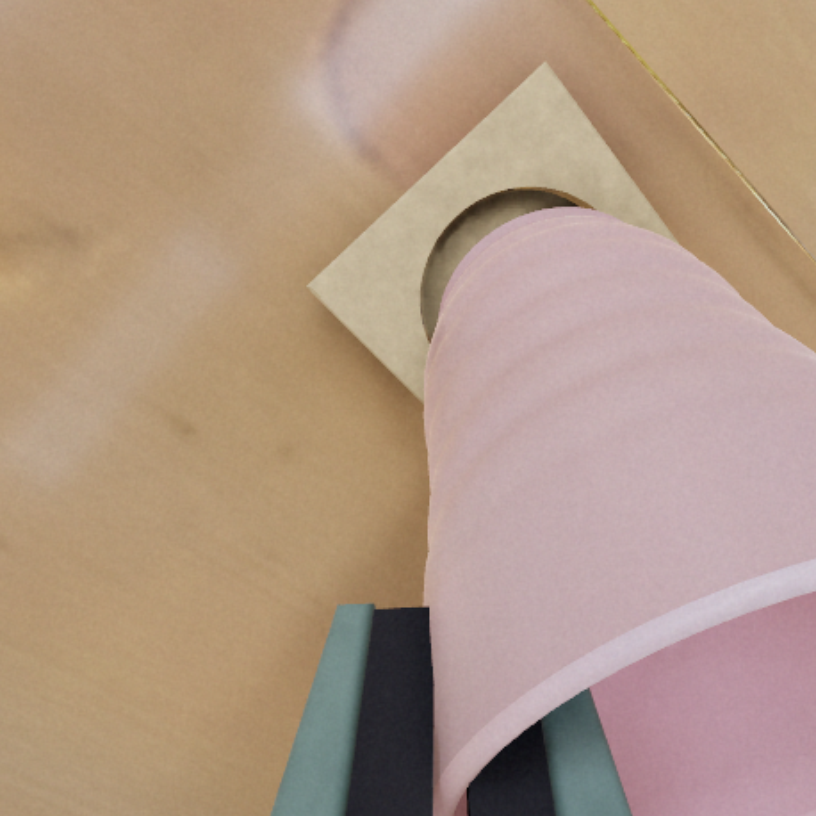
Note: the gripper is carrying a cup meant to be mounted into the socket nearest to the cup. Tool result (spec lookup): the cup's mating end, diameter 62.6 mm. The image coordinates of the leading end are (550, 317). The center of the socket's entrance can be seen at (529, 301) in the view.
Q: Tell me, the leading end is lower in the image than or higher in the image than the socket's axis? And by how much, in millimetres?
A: lower, 1.9 mm
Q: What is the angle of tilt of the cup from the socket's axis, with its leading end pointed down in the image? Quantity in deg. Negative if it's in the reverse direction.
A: -19.4
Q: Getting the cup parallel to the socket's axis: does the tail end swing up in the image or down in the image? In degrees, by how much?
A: up, 19.4°
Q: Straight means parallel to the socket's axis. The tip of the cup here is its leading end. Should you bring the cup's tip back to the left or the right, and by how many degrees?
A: The right, 4.4°
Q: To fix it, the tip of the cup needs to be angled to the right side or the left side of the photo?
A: It needs to be angled to the right side.
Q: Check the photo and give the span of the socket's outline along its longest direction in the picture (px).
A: 220 px
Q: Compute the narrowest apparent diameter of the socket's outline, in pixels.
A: 212 px
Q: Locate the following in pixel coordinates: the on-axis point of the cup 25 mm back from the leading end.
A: (580, 370)
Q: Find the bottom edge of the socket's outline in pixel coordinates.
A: (527, 404)
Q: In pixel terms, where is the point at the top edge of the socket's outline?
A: (531, 186)
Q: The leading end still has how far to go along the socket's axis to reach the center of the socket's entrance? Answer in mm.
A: Unclear from nearly end-on: probably 4 to 21 mm. A look from the side would settle it.
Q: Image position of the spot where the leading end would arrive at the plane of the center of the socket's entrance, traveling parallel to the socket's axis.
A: (537, 307)
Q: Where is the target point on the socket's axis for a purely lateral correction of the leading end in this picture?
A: (541, 310)
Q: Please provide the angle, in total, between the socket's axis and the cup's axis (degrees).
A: 19.9°
